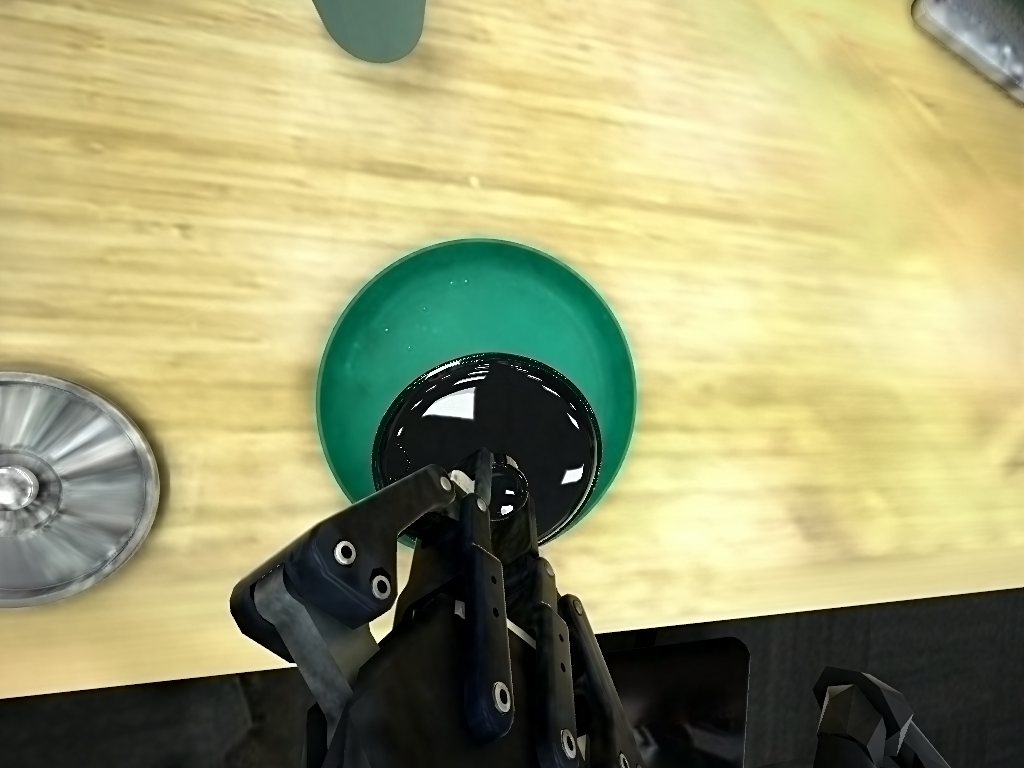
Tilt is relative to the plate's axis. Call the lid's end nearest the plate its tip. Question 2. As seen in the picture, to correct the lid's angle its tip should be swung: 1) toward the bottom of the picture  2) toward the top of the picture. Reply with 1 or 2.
1
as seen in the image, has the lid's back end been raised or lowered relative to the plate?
it's been lowered.
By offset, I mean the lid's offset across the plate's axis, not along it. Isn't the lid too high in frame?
No
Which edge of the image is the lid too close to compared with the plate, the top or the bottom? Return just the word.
bottom
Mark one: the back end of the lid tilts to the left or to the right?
left
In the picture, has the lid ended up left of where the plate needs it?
Yes
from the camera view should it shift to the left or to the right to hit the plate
to the right
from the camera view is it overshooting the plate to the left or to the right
to the left
